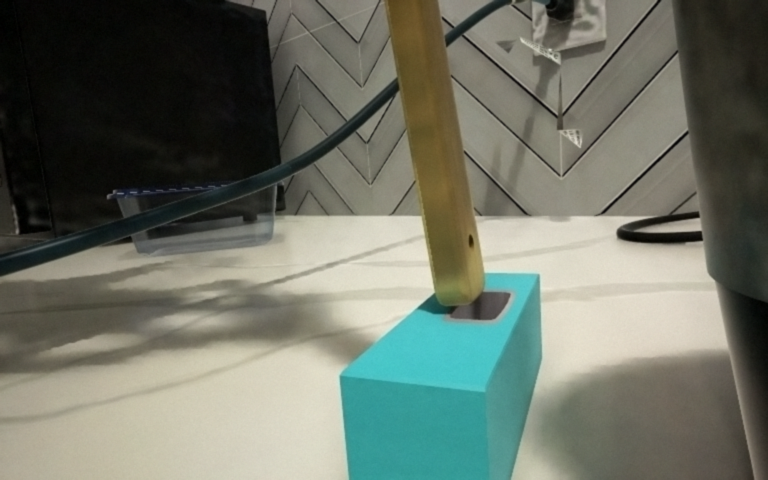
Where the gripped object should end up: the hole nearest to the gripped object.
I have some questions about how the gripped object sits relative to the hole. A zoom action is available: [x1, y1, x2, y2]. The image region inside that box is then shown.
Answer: [210, 0, 680, 470]
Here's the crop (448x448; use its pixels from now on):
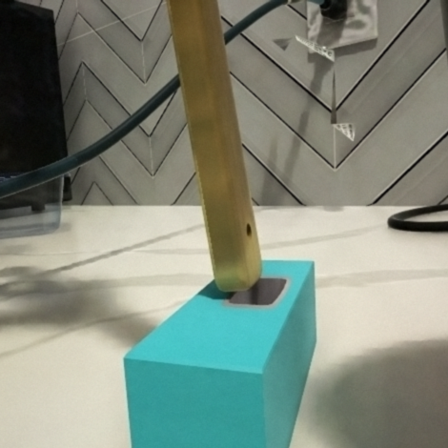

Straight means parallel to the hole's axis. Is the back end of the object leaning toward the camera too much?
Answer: No

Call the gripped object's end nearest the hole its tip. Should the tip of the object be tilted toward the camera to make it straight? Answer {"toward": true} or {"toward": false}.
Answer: {"toward": false}

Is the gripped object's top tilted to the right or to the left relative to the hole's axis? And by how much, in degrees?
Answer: left, 6.1°

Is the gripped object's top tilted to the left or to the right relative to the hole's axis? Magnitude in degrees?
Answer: left, 6.1°

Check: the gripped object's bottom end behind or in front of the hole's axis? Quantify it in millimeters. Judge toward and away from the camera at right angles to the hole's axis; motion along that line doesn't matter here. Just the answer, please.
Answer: behind, 1 mm

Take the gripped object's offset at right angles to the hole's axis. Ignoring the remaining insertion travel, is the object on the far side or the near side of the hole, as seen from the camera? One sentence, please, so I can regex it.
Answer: It is on the far side.

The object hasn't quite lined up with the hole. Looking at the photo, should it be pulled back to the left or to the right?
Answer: It should be pulled back to the right.

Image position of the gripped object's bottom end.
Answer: (243, 284)

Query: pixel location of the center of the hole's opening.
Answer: (260, 290)

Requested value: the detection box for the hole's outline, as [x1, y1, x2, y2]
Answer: [228, 277, 286, 305]

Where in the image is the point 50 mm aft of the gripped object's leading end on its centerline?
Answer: (213, 101)

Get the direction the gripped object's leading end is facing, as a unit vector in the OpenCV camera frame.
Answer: [0.17, 0.98, 0.08]

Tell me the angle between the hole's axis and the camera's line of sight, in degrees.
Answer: 73.9°

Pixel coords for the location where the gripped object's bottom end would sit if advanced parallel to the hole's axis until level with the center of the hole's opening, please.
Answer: (243, 289)

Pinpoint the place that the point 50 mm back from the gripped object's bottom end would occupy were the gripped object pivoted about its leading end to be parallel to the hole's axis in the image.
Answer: (233, 97)

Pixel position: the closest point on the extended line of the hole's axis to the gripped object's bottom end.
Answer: (260, 285)

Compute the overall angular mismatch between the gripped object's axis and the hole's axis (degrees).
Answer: 6.5°
